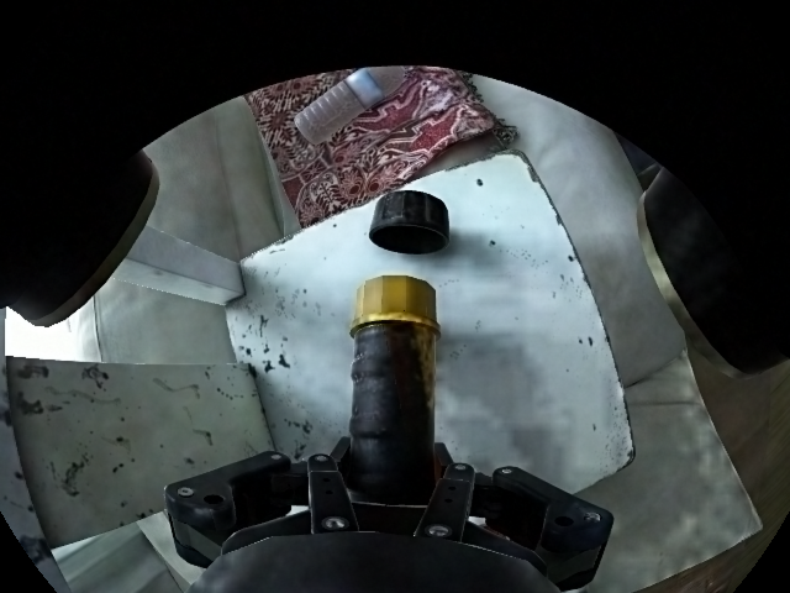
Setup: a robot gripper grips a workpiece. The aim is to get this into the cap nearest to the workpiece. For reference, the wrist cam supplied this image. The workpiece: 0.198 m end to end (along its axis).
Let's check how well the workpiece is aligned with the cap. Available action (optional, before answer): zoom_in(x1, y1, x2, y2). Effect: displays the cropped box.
zoom_in(220, 173, 640, 593)
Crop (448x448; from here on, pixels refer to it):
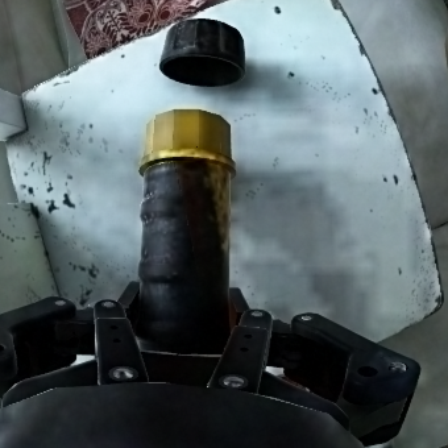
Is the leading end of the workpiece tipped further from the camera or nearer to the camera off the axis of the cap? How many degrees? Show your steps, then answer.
If it were straight, the workpiece would be seen about 78° from end-on
It's seen about 64° from end-on
Its tail end leans 78 - 64 = 14° nearer to the camera, so its leading end points further from the camera
Final answer: Further, 14 deg
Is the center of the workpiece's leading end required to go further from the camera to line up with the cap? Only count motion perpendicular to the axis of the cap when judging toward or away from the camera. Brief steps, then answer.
Leading end at (188, 129), cap at (202, 72)
Gap along the axis ≈ 37.2 mm
Pushed straight in, it lands at (194, 66)
Its miss has a component of 5.5 px nearer to the camera
Scale that way ≈ 0.64 px/mm
Offset = 5.5 / 0.64 = 8.6 mm
Final answer: Yes
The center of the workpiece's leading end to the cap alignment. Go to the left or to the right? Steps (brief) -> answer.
Leading end at (188, 129), cap at (202, 72)
Gap along the axis ≈ 37.2 mm
Pushed straight in, it lands at (194, 66)
Its miss has a component of 8.2 px to the left
Scale that way ≈ 1.7 px/mm
Offset = 8.2 / 1.7 = 4.8 mm
Final answer: Right
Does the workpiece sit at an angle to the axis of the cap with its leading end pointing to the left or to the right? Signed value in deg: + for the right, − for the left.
-4
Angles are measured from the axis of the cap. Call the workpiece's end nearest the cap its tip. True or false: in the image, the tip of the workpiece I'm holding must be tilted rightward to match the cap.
True
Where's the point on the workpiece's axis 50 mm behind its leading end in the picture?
(186, 220)
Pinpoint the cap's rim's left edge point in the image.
(162, 69)
